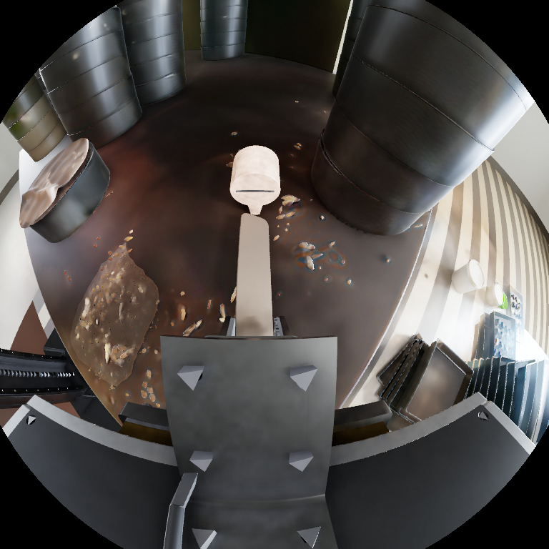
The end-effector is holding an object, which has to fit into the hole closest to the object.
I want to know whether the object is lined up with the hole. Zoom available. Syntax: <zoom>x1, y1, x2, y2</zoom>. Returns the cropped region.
<zoom>160, 170, 350, 360</zoom>
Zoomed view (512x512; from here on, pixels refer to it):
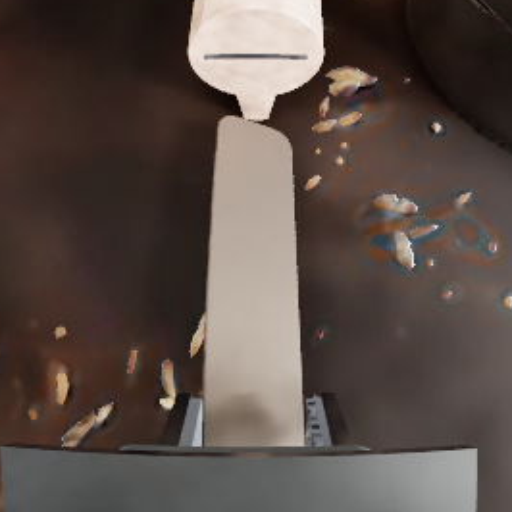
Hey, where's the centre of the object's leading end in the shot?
(255,123)
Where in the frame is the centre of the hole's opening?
(255,56)
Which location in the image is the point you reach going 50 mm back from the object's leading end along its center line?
(254,246)
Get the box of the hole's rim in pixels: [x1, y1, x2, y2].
[212, 54, 299, 59]
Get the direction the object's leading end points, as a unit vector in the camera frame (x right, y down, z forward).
[-0.04, -0.89, 0.45]
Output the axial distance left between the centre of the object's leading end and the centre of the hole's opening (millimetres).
15.7 mm
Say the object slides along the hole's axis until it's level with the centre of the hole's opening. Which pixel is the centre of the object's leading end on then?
(256,88)
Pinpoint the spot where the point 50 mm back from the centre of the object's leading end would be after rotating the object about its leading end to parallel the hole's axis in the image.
(253,255)
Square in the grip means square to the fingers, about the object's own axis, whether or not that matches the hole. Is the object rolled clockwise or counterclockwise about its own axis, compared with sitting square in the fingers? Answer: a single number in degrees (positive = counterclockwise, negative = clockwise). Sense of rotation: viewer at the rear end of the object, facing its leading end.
-27
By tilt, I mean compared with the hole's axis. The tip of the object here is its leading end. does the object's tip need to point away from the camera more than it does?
no
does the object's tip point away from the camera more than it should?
yes
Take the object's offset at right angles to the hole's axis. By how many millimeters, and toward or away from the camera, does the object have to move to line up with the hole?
17.9 mm toward the camera.
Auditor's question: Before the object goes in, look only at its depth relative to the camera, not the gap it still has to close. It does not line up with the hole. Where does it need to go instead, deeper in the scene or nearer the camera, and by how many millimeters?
Nearer the camera, 17.9 mm
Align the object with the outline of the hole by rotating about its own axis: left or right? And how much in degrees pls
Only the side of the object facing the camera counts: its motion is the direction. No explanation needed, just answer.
left, 27°
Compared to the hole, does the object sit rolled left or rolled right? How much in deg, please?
right, 27°
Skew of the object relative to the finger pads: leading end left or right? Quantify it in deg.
0°
